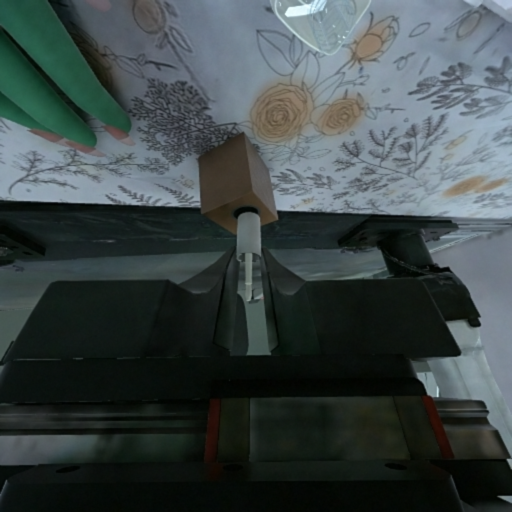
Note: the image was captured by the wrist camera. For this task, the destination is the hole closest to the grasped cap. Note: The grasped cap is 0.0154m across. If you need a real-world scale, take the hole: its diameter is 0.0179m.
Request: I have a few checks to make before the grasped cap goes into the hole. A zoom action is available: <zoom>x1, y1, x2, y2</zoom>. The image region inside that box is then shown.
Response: <zoom>180, 190, 300, 310</zoom>
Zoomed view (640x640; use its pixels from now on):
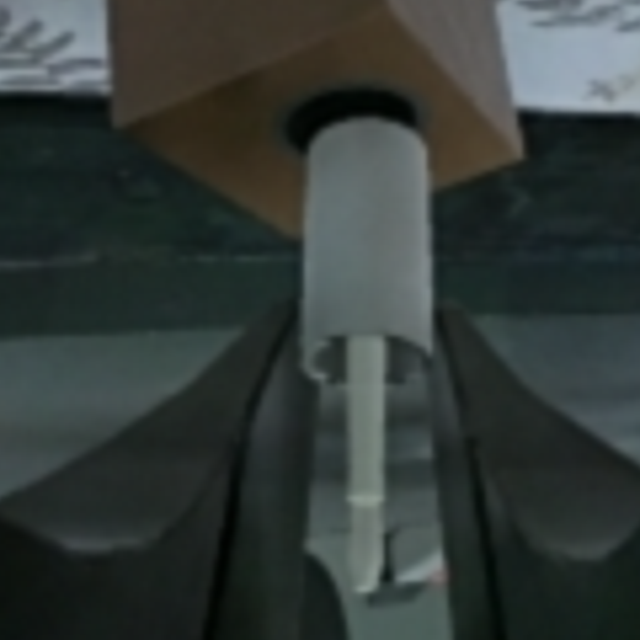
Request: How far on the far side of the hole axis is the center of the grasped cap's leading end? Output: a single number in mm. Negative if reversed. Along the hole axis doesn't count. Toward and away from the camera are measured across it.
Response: -1.6
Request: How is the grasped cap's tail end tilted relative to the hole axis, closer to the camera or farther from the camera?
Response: Closer
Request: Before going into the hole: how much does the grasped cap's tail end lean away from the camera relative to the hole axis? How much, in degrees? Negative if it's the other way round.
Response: -7
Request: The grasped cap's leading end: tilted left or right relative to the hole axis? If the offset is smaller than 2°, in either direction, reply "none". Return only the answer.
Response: Right
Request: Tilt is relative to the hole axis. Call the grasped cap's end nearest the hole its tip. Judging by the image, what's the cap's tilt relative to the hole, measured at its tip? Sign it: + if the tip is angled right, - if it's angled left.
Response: 7°
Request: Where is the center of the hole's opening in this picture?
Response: (351, 125)
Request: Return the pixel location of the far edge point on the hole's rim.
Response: (356, 158)
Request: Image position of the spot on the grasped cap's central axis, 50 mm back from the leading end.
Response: (365, 522)
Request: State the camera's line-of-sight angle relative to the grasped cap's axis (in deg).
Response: 53°
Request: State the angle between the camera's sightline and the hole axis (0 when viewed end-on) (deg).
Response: 59°
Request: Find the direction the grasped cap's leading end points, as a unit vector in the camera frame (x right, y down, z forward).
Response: [-0.01, -0.90, 0.44]
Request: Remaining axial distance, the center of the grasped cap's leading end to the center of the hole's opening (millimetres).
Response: 5.3 mm
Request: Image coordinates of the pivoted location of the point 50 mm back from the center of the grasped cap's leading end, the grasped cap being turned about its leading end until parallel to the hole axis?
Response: (419, 531)
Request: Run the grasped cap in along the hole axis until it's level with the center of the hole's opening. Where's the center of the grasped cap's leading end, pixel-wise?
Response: (363, 117)
